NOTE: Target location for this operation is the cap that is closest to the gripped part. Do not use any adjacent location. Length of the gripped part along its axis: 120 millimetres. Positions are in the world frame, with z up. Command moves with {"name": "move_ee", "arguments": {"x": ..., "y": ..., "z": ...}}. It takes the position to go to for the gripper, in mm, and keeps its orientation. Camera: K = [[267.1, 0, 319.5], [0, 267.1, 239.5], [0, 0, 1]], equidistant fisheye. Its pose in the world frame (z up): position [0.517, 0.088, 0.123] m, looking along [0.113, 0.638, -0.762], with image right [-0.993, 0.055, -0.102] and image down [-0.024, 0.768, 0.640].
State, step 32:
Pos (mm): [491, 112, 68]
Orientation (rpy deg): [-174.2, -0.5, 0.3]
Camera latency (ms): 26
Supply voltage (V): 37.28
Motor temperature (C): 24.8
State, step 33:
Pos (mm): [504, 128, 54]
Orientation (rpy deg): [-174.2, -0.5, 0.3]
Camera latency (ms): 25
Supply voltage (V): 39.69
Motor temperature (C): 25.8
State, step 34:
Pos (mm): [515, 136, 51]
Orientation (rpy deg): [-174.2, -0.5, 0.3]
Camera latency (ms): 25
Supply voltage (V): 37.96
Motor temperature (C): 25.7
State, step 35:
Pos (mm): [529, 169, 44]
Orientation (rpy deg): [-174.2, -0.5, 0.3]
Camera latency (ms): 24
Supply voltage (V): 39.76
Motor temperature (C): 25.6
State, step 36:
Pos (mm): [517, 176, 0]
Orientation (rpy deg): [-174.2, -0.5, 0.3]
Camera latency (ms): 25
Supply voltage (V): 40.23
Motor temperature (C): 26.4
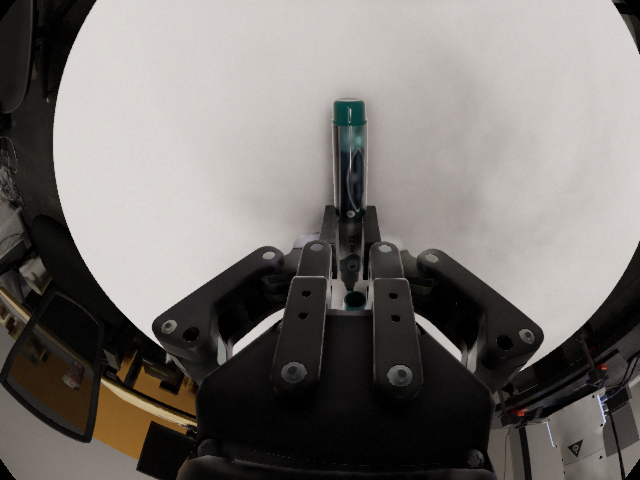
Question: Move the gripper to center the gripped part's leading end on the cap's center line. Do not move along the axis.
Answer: {"name": "move_ee", "arguments": {"x": 513, "y": 176, "z": 2}}
